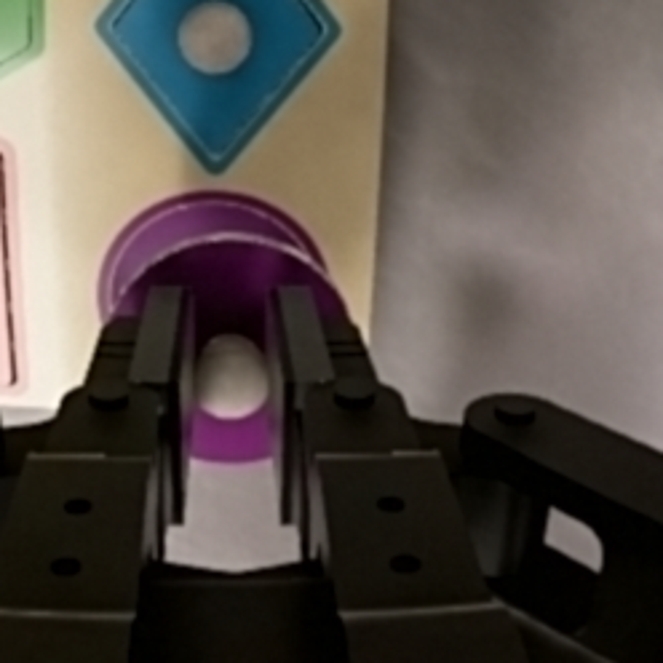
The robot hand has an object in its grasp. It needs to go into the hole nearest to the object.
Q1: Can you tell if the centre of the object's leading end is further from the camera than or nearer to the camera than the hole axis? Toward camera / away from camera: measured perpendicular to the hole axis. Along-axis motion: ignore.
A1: nearer

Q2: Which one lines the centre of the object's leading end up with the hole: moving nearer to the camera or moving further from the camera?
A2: further

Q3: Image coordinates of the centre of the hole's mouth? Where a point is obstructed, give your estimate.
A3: (213, 301)

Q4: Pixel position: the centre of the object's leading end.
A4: (230, 349)

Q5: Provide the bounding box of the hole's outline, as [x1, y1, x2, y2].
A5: [112, 205, 318, 391]

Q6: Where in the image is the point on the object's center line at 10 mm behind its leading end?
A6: (230, 376)

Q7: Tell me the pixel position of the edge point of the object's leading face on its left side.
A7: (106, 342)

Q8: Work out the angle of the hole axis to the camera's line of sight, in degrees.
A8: 25

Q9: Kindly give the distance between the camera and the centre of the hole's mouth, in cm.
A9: 20.6 cm

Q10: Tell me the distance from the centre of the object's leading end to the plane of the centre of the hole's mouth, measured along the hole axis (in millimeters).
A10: 37.2

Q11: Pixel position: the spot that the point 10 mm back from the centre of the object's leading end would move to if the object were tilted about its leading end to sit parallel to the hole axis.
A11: (229, 378)

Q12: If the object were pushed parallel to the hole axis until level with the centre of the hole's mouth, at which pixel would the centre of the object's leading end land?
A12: (232, 266)

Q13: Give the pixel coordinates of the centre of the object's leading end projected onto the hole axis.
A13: (207, 389)
